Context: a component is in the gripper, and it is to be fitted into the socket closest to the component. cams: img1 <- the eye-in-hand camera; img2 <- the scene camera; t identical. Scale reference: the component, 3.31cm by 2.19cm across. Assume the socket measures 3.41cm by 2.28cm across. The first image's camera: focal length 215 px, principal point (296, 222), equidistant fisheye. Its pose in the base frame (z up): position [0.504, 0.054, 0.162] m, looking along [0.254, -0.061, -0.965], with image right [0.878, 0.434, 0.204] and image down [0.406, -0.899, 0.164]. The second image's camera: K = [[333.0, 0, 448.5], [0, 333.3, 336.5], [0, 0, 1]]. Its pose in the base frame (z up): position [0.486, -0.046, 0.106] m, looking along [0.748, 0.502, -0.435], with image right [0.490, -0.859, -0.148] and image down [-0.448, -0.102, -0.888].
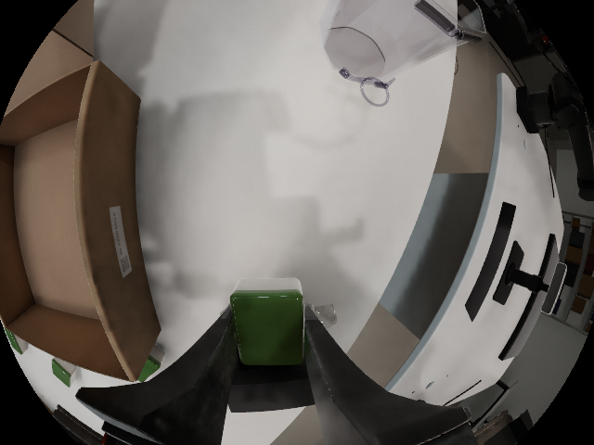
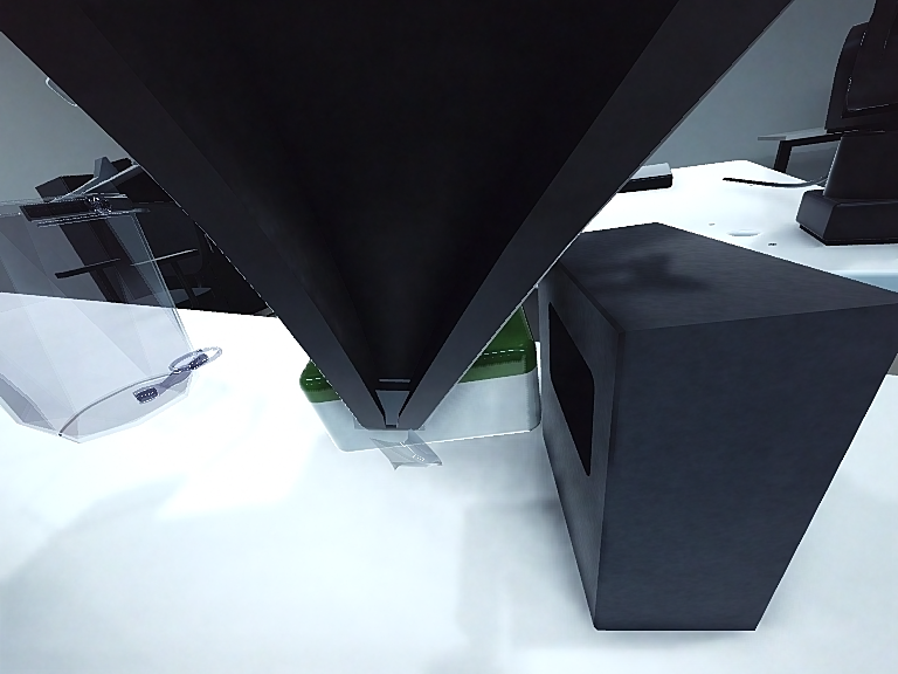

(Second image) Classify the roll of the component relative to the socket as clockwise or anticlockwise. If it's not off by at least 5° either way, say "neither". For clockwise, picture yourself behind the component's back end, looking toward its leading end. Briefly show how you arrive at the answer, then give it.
Across its leading end, its midline runs from (522, 299) to (529, 377)
Matched to the socket, that would run from (521, 296) to (531, 381)
So it's rolled about 8° clockwise
So: clockwise

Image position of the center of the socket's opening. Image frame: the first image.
(263, 355)

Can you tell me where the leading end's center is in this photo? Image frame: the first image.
(272, 354)

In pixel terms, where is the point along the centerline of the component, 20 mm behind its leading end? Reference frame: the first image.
(270, 326)

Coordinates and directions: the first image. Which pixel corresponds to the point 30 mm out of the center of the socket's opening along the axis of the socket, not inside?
(259, 316)

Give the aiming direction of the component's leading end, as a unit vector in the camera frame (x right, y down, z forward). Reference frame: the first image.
[0.02, 0.99, 0.12]

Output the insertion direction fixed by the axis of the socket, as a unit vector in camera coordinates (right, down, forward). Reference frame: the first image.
[0.00, 0.99, 0.17]

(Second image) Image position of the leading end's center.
(526, 341)

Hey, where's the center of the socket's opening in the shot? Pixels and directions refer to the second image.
(566, 378)

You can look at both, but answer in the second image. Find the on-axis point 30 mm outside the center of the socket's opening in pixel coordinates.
(426, 390)

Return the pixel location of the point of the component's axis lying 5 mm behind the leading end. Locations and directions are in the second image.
(503, 345)

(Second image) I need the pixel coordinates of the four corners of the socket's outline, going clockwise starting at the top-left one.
(548, 299), (595, 378), (589, 483), (550, 377)

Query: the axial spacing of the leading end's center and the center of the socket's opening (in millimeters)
7.1

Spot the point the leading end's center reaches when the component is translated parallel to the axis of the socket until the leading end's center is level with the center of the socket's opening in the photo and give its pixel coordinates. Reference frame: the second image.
(560, 338)

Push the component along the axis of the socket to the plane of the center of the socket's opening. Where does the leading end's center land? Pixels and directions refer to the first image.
(273, 362)

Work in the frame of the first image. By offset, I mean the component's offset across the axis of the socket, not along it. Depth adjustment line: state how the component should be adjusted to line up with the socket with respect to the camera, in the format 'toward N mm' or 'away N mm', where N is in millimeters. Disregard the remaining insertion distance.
away 6.6 mm

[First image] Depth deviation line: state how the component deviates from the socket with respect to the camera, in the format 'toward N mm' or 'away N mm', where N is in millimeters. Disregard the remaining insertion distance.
toward 6.6 mm
